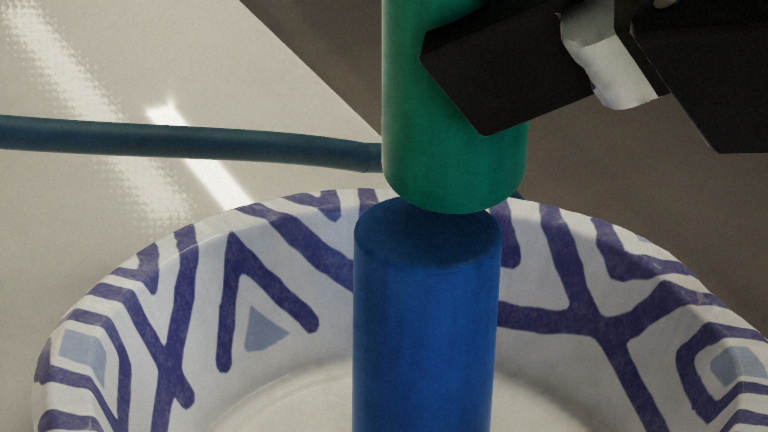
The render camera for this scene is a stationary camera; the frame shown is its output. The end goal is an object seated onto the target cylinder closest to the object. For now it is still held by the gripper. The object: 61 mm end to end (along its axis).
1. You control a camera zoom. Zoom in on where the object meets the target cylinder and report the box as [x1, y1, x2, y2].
[290, 0, 720, 430]
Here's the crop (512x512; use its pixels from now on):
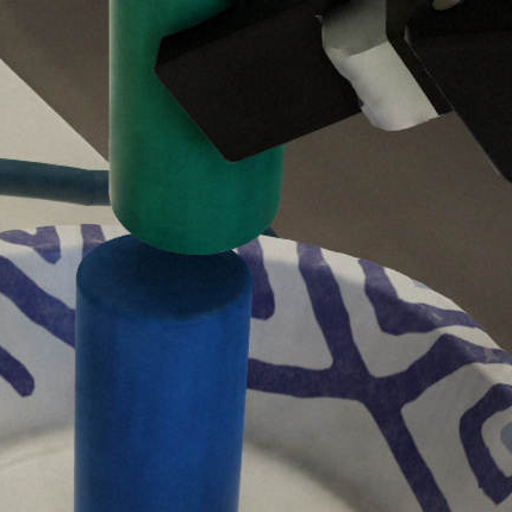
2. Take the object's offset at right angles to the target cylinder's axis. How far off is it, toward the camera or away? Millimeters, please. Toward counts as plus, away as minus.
-7.2 mm
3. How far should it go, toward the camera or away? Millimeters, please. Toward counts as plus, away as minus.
+7.2 mm
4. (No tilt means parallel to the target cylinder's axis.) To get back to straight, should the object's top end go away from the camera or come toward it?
Away
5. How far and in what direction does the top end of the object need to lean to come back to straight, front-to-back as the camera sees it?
14° away from the camera
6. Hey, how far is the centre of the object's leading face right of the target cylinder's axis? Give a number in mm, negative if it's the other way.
+4.6
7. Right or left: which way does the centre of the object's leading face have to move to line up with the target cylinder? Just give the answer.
left
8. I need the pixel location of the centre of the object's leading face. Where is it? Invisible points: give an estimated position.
(194, 198)
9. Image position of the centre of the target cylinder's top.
(164, 272)
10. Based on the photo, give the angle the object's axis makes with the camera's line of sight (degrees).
47°
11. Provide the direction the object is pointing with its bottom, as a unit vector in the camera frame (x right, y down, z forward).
[0.00, 0.72, 0.70]
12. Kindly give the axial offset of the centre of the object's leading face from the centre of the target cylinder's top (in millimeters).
10.1 mm
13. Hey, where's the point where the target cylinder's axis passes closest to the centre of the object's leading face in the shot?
(165, 218)
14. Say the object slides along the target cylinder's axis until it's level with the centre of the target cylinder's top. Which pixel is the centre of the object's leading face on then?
(192, 250)
